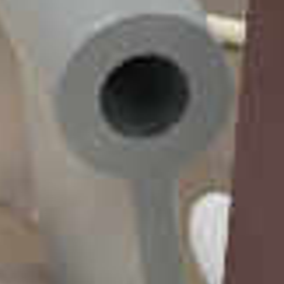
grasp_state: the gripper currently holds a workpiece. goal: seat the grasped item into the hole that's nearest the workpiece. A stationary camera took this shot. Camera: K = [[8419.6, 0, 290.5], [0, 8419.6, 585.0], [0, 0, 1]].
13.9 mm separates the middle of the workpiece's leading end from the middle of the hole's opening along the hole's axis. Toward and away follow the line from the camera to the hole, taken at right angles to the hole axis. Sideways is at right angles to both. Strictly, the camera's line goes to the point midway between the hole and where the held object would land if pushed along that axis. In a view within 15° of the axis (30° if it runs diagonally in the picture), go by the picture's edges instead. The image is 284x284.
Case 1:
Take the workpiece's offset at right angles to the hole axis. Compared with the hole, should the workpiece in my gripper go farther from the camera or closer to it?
It should go closer to the camera.
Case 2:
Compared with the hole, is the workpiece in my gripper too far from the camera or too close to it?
It's too far from the camera.
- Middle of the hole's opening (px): [145, 96]
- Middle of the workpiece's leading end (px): [210, 206]
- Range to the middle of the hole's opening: 56.7 cm
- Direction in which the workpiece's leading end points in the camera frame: [-0.23, -0.50, 0.83]
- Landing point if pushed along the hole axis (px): [162, 119]
